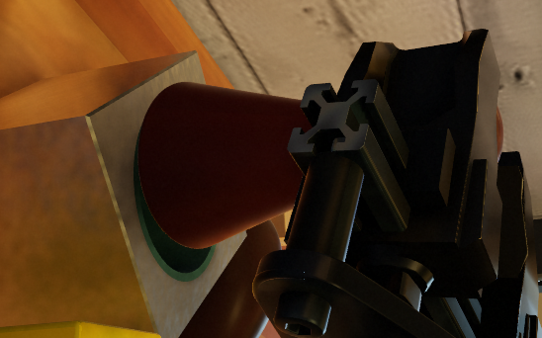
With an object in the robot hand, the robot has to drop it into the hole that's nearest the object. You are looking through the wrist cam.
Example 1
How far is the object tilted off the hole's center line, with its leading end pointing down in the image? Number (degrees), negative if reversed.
-1
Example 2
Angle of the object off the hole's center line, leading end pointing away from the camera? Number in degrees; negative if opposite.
11
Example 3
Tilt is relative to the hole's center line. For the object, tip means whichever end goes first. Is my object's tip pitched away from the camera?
Yes.
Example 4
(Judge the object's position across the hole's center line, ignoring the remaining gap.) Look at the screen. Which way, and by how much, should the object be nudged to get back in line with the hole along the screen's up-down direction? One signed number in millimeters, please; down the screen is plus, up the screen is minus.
+5.6 mm
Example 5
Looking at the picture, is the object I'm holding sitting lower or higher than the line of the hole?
higher
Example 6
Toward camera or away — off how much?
17.1 mm toward the camera.
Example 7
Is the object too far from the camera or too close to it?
Too close to the camera, by 17.1 mm.
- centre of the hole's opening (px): (181, 189)
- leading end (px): (192, 164)
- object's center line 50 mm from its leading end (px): (391, 138)
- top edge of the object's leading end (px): (183, 82)
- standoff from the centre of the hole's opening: 12.2 mm
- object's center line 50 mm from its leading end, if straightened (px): (403, 134)
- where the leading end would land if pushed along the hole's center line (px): (146, 171)
